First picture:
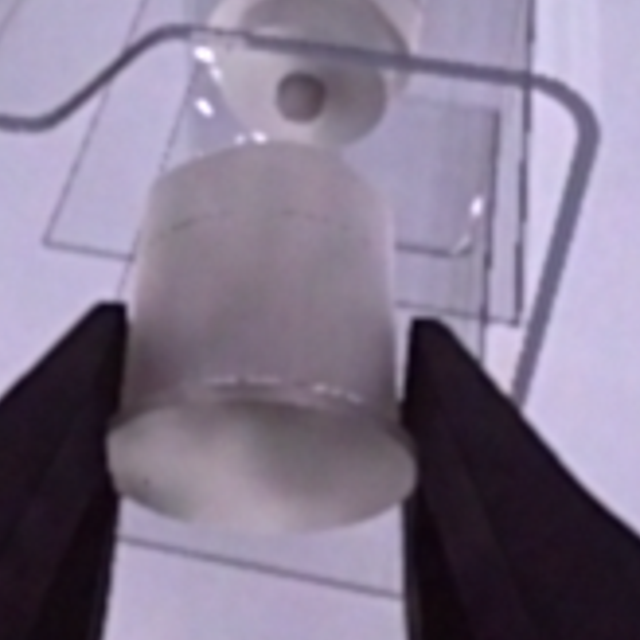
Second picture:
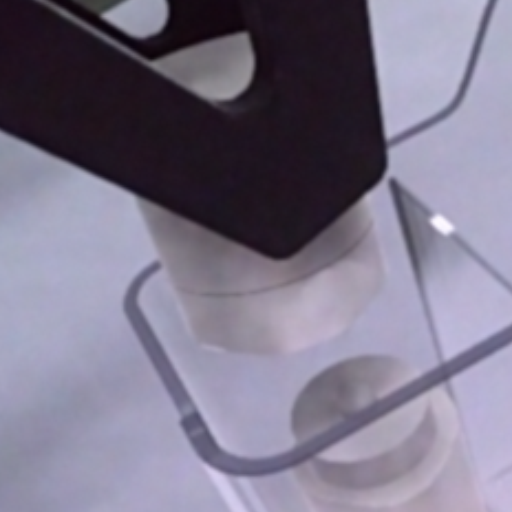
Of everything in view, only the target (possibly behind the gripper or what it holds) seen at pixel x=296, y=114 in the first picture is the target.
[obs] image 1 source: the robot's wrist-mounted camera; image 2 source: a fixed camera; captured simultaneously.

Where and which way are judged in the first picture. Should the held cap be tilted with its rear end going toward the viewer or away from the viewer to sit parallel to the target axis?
toward
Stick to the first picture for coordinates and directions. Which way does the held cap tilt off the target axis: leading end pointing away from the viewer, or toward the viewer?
toward
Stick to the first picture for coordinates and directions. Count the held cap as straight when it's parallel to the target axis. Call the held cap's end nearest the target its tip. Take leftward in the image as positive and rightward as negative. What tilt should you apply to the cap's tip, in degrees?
-10°
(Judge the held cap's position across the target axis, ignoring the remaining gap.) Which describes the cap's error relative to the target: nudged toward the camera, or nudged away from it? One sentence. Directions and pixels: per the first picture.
It's nudged toward the camera.
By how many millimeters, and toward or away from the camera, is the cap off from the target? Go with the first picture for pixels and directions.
3.2 mm toward the camera.
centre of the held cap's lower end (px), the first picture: (267, 215)
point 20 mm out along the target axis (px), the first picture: (261, 254)
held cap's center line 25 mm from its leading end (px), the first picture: (257, 459)
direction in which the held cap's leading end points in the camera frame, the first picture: [0.06, -0.74, 0.67]
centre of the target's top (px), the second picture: (351, 386)
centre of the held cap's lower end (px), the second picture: (287, 297)
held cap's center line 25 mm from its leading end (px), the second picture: (218, 86)
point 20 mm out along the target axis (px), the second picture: (305, 269)
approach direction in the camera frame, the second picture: [0.23, 0.63, 0.74]
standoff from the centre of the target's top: 17.6 mm
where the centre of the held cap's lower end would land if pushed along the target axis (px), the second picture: (329, 397)
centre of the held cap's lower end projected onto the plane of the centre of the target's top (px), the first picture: (298, 93)
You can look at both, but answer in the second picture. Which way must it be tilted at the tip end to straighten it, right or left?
right
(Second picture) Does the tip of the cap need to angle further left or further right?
Further right
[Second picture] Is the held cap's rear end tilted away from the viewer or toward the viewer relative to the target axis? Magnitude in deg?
away, 10°
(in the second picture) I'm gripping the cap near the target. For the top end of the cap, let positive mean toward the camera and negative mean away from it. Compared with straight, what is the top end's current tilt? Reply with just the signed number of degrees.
-10
